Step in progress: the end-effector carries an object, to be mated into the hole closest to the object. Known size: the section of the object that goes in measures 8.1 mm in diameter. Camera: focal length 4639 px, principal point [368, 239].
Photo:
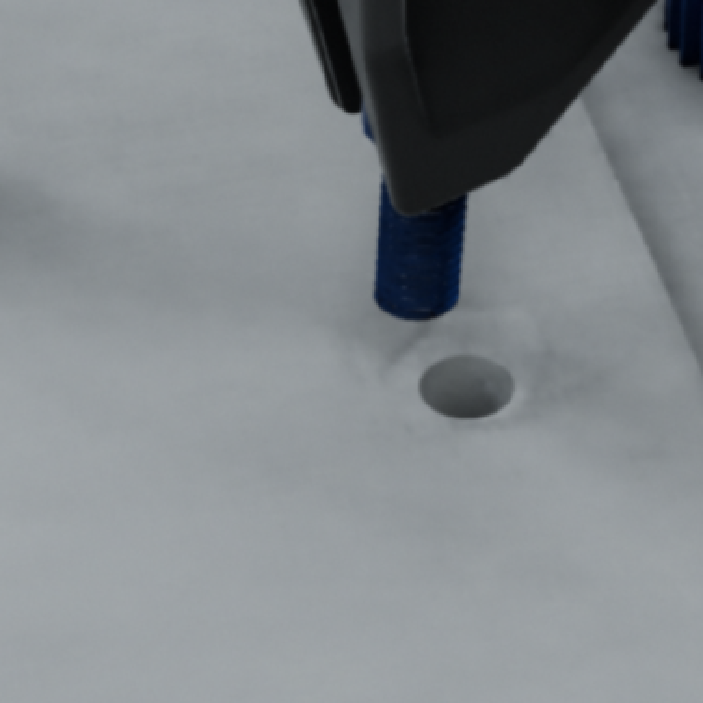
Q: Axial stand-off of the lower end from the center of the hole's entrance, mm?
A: 6.8 mm

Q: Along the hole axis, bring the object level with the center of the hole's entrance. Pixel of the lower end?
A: [416, 348]

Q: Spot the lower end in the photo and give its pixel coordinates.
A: [416, 295]

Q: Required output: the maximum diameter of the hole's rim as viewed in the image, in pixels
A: 94 px

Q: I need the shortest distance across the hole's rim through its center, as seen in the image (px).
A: 63 px

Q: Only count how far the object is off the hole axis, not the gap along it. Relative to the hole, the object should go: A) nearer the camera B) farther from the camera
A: A

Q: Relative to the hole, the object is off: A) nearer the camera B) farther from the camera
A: B

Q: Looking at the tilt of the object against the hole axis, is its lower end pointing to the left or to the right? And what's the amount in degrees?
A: left, 4 degrees

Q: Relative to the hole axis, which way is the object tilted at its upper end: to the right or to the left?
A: right

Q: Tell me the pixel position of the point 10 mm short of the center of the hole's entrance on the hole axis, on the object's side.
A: [467, 306]

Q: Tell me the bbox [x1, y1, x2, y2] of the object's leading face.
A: [373, 268, 458, 322]

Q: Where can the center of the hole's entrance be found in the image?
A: [467, 385]

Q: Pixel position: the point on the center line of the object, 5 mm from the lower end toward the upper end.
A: [419, 254]

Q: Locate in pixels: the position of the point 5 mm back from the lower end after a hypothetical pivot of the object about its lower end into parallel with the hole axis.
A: [416, 255]
